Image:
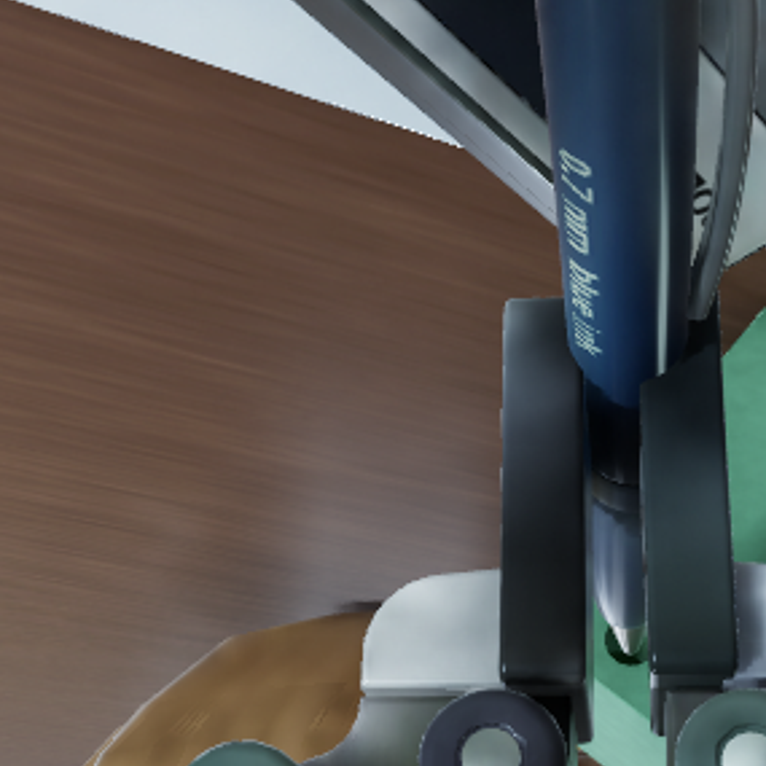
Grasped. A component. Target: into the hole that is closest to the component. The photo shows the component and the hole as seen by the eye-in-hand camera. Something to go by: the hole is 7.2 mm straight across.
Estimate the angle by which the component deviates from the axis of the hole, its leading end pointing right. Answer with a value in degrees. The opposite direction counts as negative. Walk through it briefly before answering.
Leading end at [630, 649]
50 mm back along its center line: [630, 484]
If it were straight, that would be at [678, 502]
The difference has a component of 50.4 px left
At about 9.45 px/mm, that's 50.4 / 9.45 = 5.3 mm
Its back end leans asin(5.3 / 50) = 6° that way, so its leading end points right
Final answer: 6

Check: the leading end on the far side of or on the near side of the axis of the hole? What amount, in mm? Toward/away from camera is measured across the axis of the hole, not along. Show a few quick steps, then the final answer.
Leading end at [630, 649], hole at [630, 640]
Gap along the axis ≈ 0.9 mm
Pushed straight in, it lands at [629, 651]
Its miss has a component of 10.7 px to the near side
Scale that way ≈ 6.87 px/mm
Offset = 10.7 / 6.87 = 1.6 mm
Final answer: near side, 1.6 mm

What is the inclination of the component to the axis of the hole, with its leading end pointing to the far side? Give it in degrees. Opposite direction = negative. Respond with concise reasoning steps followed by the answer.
Leading end at [630, 649]
50 mm back along its center line: [630, 484]
If it were straight, that would be at [678, 502]
The difference has a component of 4.1 px to the far side
At about 8.53 px/mm, that's 4.1 / 8.53 = 0.5 mm
Its back end leans asin(0.5 / 50) = 1° that way, so its leading end points to the near side
Final answer: -1
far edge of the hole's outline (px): [638, 617]
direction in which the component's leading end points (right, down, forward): [0.10, 0.41, 0.90]
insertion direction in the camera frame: [0.00, 0.38, 0.93]
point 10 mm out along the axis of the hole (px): [638, 616]
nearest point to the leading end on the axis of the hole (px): [631, 638]
